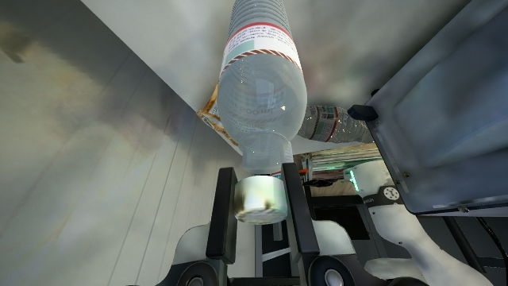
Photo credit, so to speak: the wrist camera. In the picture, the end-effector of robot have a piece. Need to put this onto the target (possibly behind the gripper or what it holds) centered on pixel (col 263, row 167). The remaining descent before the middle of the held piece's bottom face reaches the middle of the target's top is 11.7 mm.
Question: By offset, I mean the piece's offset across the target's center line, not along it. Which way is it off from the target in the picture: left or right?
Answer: Left
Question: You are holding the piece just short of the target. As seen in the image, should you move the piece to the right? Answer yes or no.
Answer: Yes
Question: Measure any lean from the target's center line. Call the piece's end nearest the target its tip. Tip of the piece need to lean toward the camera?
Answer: Yes
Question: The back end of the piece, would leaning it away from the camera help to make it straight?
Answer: Yes
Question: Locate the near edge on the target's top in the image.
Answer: (263, 157)
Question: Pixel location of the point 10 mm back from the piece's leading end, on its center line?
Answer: (261, 208)
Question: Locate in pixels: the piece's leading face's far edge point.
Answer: (260, 199)
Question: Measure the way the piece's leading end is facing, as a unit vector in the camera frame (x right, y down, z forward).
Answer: [-0.01, -0.73, 0.68]
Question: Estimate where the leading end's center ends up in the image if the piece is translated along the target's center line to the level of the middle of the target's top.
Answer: (259, 168)
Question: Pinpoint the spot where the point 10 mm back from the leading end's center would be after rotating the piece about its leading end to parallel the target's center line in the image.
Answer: (260, 209)
